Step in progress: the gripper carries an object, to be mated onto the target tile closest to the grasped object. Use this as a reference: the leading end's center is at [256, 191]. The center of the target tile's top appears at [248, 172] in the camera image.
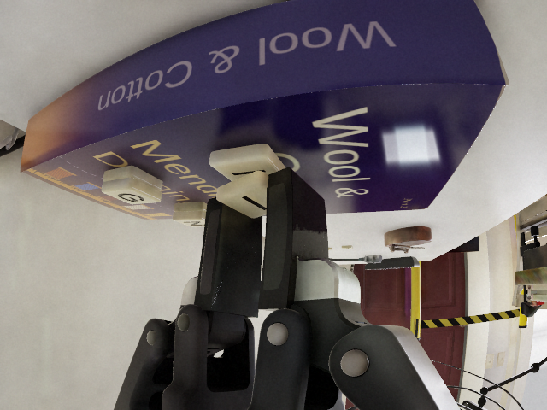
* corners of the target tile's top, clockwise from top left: [206, 164], [266, 156], [287, 181], [235, 185]
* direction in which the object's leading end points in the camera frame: [0.02, -0.89, 0.45]
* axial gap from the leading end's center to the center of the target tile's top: 4 mm
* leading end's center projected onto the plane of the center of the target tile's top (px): [256, 180]
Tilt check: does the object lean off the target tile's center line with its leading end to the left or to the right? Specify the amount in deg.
0°
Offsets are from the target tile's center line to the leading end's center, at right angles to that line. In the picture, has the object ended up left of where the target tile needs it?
No
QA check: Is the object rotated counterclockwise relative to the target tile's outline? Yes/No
Yes
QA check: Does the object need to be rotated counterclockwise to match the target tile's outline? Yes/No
No
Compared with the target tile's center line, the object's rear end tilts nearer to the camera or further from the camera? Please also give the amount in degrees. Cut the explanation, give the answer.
11° nearer
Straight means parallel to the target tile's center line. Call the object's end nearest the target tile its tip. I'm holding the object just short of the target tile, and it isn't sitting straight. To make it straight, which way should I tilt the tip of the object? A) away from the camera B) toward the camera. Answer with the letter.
B
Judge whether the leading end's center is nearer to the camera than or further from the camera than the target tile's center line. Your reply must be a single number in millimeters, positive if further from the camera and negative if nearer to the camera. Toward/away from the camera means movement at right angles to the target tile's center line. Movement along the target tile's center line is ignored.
6
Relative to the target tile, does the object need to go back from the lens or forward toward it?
Forward toward the lens, 6 mm.
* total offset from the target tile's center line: 7 mm
